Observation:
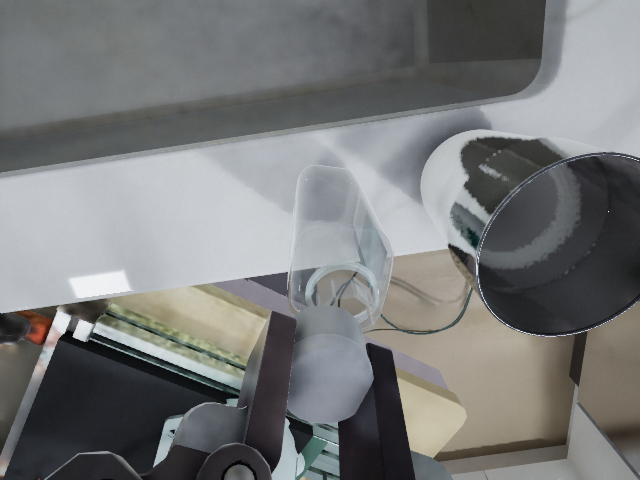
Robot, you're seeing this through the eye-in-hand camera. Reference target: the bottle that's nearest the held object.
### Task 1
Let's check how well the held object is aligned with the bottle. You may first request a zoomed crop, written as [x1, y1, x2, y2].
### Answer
[210, 240, 420, 450]
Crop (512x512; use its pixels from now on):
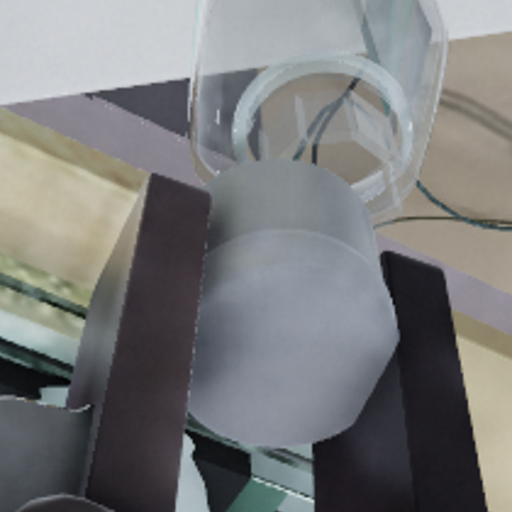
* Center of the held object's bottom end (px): (274, 243)
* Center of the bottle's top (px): (333, 193)
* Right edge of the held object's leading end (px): (373, 230)
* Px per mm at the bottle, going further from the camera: 6.9
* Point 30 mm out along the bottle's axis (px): (366, 381)
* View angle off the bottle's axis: 35.3 degrees
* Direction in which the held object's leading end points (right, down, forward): [-0.05, -0.38, 0.92]
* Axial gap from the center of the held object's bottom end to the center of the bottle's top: 6 mm
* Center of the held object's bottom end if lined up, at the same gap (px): (339, 224)
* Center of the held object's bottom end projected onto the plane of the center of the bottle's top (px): (271, 211)
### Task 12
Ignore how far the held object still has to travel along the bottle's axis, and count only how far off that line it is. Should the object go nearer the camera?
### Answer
Yes
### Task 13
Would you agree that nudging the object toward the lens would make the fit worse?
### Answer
No
